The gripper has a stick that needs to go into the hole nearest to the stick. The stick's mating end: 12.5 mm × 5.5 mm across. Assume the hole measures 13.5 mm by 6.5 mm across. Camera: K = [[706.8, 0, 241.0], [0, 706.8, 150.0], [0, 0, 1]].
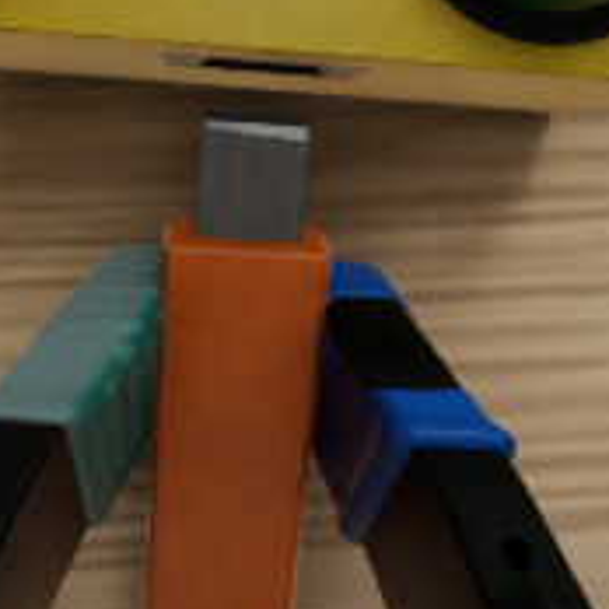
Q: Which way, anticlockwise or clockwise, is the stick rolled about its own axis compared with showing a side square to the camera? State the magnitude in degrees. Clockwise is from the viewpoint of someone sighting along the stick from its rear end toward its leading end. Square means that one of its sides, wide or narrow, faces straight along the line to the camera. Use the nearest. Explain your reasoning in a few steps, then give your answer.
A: Across its leading end, its midline runs from (202, 114) to (310, 121)
Square to the camera, that would run from (202, 113) to (310, 122)
So it's rolled about 2° clockwise
=> clockwise, 2°
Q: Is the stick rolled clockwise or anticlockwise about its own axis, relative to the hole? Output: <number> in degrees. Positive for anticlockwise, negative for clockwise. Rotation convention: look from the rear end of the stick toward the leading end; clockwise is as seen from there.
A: 1
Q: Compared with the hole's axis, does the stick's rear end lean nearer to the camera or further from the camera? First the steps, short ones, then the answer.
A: If it were straight, the stick would be seen about 87° from end-on
It's seen about 102° from end-on
Its rear end leans 102 - 87 = 15° further from the camera, so its leading end points nearer to the camera
=> further
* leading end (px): (256, 118)
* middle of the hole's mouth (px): (262, 67)
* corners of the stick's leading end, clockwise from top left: (203, 109), (308, 116), (312, 127), (201, 119)
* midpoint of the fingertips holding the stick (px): (240, 268)
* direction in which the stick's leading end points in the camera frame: [0.07, -0.96, -0.25]
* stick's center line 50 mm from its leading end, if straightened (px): (224, 548)
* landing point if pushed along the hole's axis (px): (260, 62)
